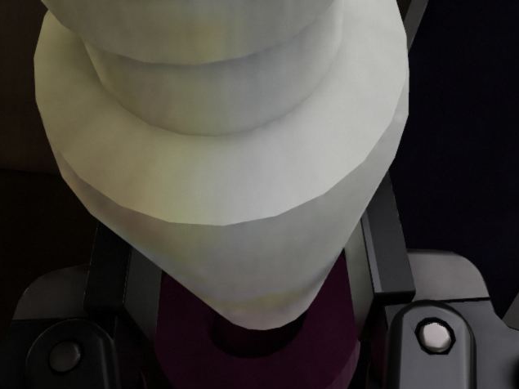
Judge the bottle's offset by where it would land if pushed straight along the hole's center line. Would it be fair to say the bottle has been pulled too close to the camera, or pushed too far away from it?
pulled
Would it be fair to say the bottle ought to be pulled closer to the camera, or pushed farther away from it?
pushed
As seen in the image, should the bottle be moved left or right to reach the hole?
Left
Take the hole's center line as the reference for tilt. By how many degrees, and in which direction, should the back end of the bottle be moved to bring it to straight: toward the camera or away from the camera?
22°, away from the camera
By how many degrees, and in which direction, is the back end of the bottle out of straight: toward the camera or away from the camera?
22°, toward the camera
